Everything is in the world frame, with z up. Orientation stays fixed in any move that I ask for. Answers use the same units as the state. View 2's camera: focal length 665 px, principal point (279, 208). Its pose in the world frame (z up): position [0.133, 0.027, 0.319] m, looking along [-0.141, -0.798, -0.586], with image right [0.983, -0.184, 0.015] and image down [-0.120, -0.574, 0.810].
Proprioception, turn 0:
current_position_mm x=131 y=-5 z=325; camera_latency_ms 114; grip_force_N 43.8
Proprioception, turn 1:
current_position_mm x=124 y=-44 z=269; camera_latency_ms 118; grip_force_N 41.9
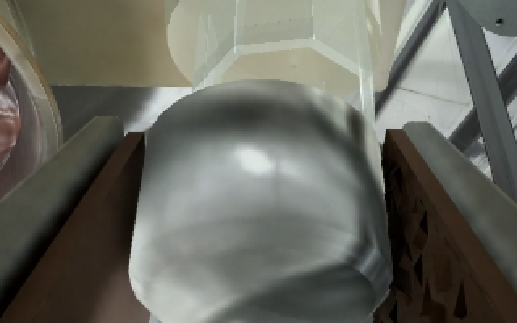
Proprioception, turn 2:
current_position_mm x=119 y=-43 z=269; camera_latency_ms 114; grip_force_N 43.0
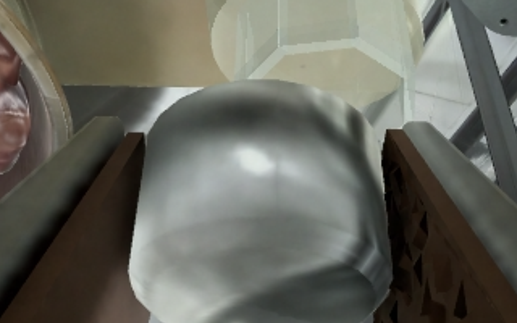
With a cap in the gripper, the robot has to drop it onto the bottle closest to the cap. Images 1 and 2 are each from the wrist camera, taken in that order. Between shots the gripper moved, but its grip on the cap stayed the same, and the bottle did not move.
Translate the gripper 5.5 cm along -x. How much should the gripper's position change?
x=-55 y=0 z=0
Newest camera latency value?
114 ms
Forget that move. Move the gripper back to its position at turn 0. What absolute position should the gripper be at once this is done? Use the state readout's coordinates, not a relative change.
x=131 y=-5 z=325
